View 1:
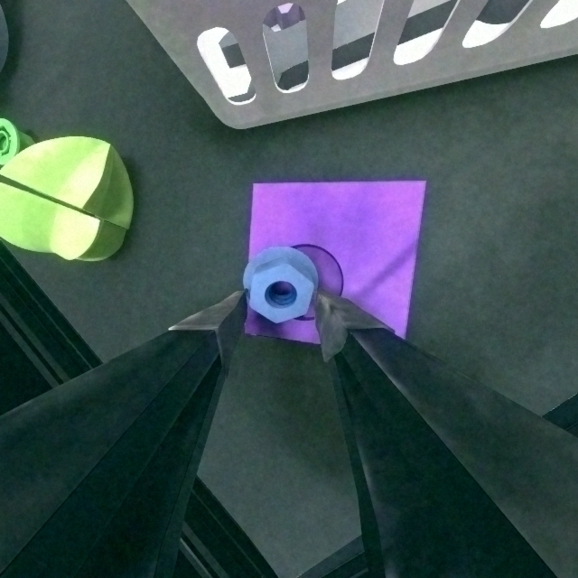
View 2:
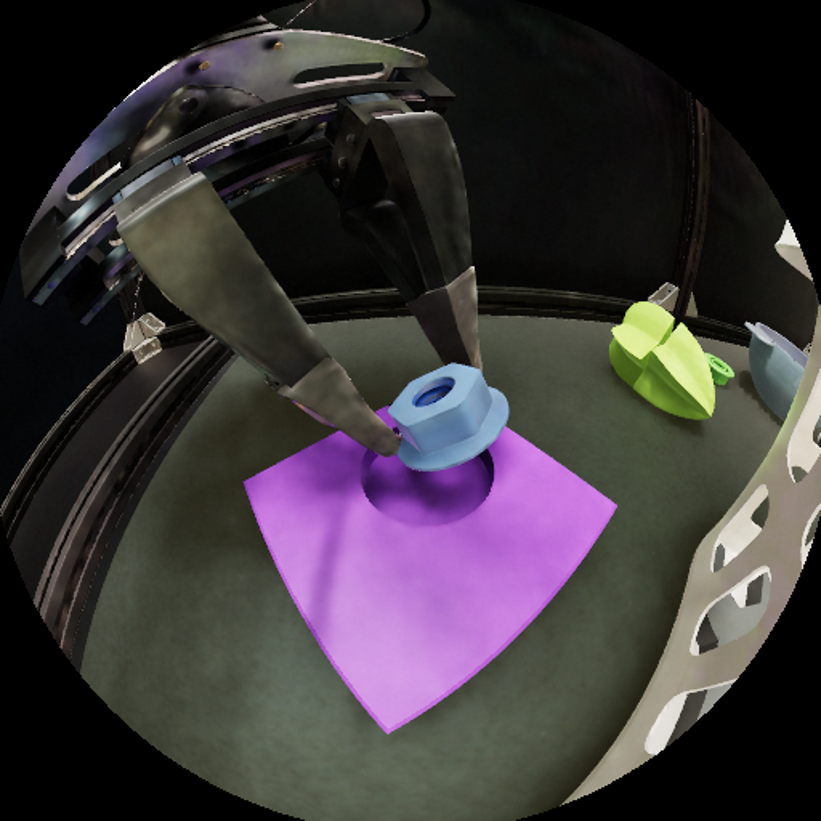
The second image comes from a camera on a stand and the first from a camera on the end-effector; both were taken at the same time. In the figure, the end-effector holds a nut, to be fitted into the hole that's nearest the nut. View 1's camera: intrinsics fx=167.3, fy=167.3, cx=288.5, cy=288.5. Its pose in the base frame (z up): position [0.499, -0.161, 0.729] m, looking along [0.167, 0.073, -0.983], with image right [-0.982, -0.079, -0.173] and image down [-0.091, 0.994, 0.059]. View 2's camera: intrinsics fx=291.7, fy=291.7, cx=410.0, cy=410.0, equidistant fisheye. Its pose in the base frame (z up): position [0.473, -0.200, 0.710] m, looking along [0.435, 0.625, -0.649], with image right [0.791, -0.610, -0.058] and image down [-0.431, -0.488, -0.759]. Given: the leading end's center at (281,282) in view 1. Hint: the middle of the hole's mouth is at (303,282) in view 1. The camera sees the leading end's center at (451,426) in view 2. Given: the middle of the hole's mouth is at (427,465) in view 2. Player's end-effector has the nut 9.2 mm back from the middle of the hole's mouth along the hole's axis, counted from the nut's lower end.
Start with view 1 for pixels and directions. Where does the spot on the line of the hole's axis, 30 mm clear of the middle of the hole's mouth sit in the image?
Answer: (295,284)

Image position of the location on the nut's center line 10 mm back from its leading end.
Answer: (281,293)

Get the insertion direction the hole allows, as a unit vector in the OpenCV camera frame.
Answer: [0.17, -0.06, 0.98]

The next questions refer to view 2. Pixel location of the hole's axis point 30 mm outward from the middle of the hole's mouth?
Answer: (424,378)

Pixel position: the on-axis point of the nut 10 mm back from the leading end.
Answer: (436,398)

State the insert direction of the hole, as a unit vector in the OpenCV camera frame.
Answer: [0.06, 0.76, 0.65]

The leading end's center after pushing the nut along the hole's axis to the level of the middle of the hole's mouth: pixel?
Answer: (450,448)

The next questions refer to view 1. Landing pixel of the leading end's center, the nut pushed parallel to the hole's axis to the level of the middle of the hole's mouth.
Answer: (285,282)

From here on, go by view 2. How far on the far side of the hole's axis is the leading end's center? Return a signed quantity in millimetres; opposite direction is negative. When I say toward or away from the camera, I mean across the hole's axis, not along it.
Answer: +6.9

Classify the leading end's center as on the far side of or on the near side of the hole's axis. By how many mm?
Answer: far side, 6.9 mm

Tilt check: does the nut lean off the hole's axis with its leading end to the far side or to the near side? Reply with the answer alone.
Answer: near side

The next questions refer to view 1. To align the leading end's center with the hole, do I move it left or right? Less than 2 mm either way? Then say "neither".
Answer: right
